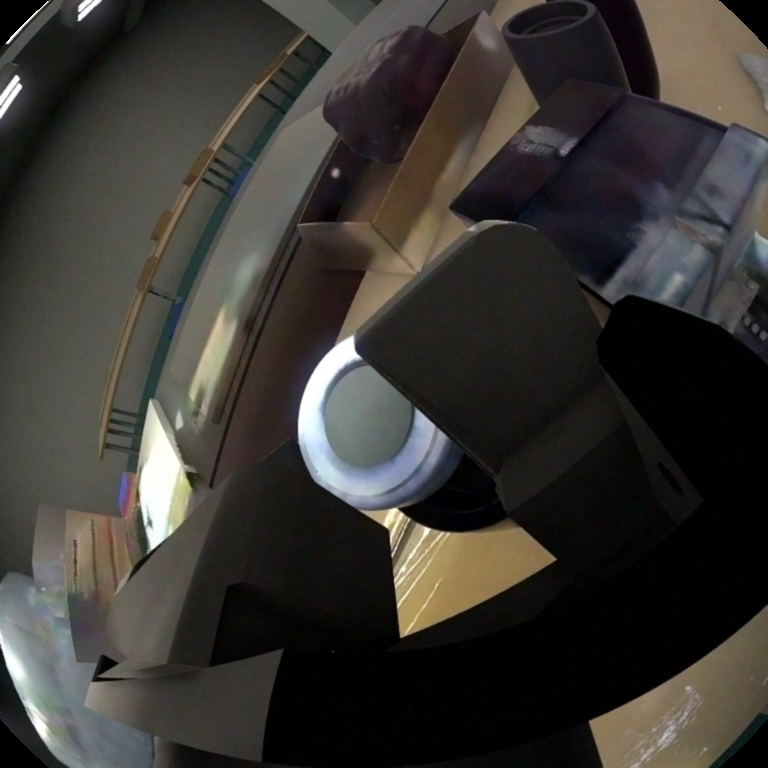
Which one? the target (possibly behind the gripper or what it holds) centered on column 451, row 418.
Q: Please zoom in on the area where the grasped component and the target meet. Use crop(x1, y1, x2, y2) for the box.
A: crop(230, 250, 640, 660)
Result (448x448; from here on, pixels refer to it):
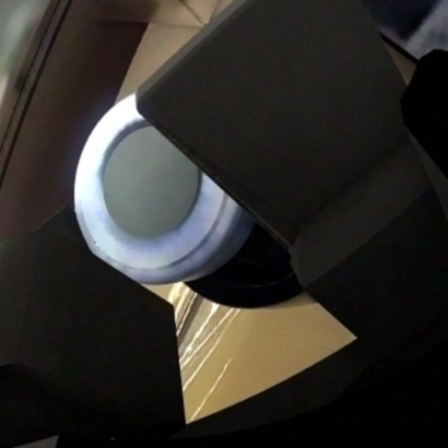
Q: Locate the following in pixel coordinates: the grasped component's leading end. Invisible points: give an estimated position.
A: (171, 187)
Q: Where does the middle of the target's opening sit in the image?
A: (241, 183)
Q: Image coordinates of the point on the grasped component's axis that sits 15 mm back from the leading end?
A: (145, 180)
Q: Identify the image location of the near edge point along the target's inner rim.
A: (339, 209)
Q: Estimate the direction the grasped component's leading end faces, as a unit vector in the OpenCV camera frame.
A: [0.51, 0.23, 0.83]
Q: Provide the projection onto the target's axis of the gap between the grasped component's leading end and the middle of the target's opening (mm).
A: 5.9 mm
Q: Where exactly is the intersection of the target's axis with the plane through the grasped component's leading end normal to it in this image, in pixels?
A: (231, 180)
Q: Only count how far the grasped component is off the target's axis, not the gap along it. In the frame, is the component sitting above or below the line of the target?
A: Below
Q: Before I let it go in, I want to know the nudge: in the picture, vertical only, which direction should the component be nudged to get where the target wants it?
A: Up
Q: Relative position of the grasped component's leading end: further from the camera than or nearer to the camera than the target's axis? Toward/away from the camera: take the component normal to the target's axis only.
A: Further
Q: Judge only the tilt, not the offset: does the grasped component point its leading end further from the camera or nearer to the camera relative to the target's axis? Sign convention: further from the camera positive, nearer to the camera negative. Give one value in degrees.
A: +9.5
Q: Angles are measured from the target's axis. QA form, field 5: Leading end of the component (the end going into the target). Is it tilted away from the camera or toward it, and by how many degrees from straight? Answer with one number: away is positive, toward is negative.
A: 9.5°
